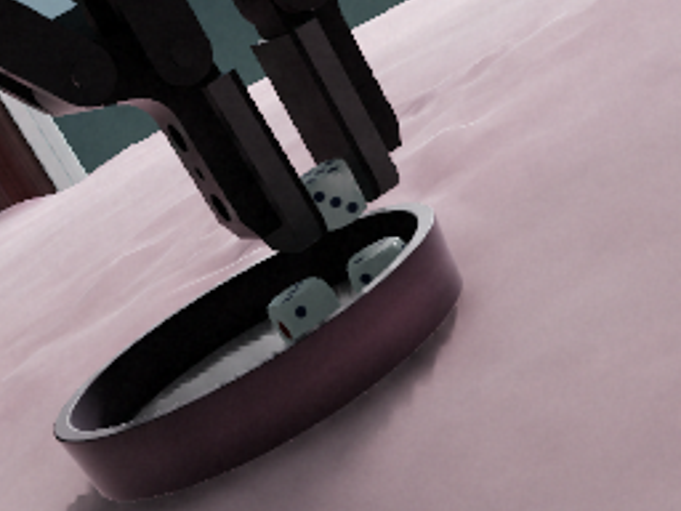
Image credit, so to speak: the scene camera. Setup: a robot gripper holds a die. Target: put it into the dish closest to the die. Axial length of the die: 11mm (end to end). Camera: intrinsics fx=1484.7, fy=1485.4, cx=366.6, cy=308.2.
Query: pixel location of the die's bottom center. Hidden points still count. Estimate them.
(343, 217)
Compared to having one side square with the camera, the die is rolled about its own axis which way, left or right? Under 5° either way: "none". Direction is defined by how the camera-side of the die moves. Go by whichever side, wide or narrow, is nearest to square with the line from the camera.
none
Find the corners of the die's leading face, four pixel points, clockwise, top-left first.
(315, 222), (362, 198), (371, 212), (323, 237)
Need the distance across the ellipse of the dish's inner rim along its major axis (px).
402 px
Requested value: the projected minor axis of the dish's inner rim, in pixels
84 px
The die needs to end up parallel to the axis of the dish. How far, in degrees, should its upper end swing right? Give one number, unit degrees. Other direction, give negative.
-2
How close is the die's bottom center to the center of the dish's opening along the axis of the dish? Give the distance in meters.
0.0036 m
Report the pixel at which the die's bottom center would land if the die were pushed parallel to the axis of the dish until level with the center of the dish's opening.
(352, 232)
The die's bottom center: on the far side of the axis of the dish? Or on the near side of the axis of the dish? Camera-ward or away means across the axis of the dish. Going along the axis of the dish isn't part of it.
far side
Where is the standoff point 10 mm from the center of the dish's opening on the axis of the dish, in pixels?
(215, 270)
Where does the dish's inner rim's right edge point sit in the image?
(414, 214)
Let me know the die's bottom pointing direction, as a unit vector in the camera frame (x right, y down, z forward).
[0.43, 0.82, 0.38]
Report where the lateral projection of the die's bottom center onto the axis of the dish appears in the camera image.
(232, 299)
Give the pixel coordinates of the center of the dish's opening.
(241, 315)
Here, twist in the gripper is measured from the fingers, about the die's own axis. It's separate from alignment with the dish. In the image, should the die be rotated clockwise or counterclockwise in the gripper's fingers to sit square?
counterclockwise
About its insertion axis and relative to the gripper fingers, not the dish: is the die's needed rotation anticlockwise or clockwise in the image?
anticlockwise
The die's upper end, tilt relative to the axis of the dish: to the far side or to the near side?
near side
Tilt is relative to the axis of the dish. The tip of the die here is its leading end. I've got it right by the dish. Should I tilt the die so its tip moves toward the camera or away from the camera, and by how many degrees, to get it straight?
Tip toward the camera, 8°
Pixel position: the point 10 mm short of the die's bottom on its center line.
(321, 175)
